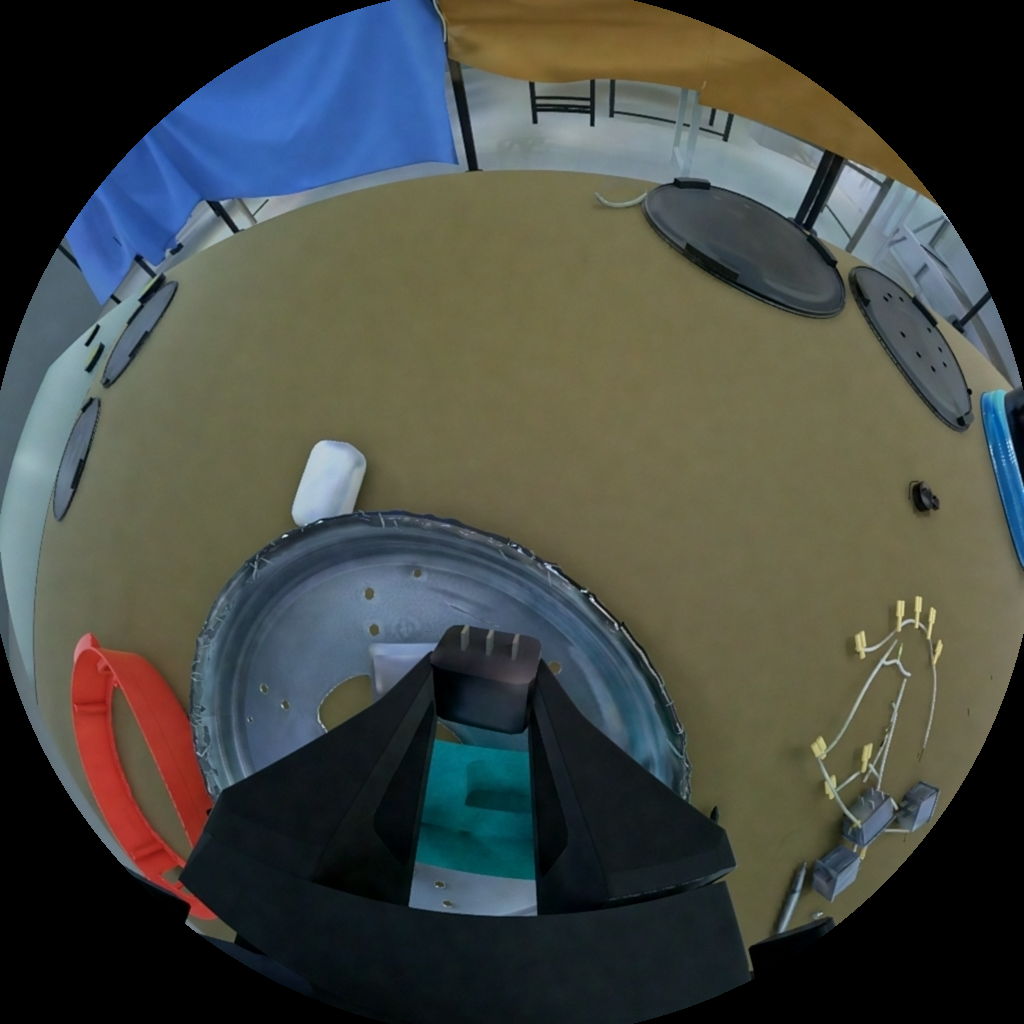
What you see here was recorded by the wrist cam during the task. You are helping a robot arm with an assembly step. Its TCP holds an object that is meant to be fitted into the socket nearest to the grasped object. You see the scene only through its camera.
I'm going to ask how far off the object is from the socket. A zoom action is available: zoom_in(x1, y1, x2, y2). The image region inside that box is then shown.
zoom_in(350, 570, 630, 850)
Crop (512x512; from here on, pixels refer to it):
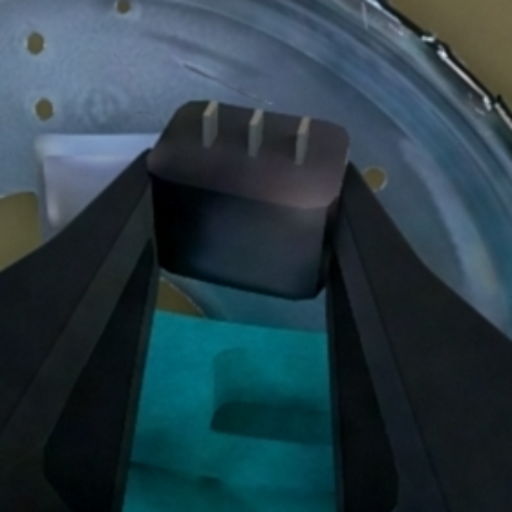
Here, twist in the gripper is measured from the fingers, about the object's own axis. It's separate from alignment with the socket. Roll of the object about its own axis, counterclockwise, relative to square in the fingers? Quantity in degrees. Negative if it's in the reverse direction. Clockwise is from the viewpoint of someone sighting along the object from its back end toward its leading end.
-11
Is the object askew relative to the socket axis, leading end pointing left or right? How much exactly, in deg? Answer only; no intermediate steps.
1 degree left
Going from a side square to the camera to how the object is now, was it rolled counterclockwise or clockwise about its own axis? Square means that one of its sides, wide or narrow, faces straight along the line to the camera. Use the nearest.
clockwise
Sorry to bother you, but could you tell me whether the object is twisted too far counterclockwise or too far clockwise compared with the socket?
Clockwise
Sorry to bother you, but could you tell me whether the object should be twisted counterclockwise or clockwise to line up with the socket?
Counterclockwise
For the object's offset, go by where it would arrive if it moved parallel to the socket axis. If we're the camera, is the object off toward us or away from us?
away from us
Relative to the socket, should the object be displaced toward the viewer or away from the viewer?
Toward the viewer
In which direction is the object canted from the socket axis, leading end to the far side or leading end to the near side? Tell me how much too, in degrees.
13 degrees to the far side
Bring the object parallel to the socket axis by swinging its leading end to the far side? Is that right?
no
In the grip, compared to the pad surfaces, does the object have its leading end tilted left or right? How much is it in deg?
0 degrees
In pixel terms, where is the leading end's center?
[248, 243]
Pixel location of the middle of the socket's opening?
[289, 395]
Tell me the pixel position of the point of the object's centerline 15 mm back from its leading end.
[250, 179]
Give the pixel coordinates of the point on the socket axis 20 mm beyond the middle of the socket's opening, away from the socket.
[295, 315]
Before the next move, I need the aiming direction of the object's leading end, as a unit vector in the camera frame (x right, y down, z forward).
[-0.06, 0.95, 0.29]
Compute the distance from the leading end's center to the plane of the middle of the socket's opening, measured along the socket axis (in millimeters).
27
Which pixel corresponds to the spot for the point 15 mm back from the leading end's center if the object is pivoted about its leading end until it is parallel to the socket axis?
[250, 167]
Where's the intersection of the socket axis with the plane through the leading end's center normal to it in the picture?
[298, 280]
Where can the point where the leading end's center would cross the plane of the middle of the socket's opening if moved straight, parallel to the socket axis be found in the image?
[245, 356]
